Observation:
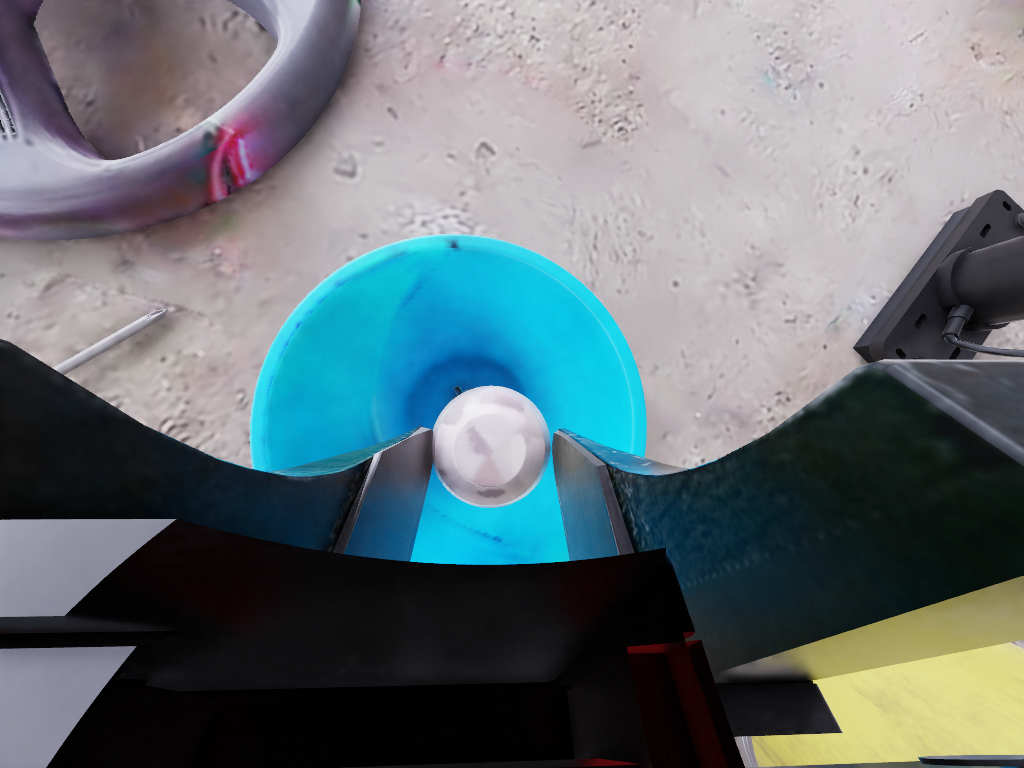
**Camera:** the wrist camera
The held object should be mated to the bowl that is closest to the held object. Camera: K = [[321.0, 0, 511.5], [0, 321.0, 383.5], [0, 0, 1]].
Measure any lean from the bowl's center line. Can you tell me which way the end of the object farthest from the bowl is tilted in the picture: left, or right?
Left
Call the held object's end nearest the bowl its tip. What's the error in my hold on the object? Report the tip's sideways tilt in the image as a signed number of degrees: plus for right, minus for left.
4°
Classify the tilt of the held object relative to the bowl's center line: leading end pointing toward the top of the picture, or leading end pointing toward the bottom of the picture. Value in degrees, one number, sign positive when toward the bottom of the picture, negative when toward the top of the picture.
2
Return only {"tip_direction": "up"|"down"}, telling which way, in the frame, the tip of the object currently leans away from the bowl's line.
{"tip_direction": "down"}
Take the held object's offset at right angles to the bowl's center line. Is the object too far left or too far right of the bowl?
right
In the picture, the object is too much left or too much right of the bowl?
Too much right
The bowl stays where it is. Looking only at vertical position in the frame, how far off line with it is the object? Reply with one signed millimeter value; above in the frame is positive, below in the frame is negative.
-9.8 mm
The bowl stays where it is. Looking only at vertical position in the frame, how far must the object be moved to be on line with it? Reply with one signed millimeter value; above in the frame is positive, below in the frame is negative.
+9.8 mm
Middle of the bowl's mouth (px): (462, 421)
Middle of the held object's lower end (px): (491, 445)
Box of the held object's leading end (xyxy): [430, 385, 550, 507]
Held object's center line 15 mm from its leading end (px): (490, 448)
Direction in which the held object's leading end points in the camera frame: [-0.04, 0.12, 0.99]
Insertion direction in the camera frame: [-0.11, 0.07, 0.99]
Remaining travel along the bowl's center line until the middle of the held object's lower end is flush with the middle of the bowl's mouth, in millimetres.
Can't tell exactly when looking along the axis: probably 1 to 17 mm. A look from the side would settle it.
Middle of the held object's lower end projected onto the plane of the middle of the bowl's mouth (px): (489, 442)
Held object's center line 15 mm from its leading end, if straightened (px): (492, 449)
